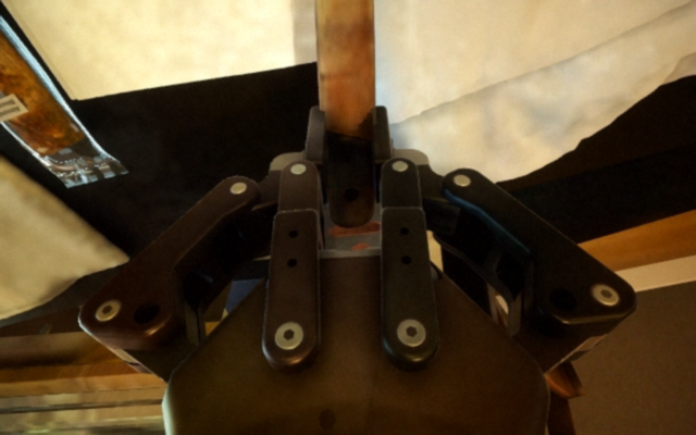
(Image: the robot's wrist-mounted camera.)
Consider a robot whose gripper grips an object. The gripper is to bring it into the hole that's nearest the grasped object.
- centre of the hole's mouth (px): (357, 228)
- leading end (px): (352, 223)
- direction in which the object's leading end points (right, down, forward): [0.04, 0.78, 0.62]
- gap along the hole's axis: 1.4 mm
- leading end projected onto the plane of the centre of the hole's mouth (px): (352, 225)
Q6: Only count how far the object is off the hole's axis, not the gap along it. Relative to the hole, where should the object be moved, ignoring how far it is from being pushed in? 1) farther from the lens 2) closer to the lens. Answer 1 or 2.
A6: 2
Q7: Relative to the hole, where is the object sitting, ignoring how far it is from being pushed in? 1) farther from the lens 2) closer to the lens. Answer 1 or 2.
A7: 1
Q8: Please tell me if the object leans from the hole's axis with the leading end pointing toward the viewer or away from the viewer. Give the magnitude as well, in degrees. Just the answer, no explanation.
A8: toward, 1 degree
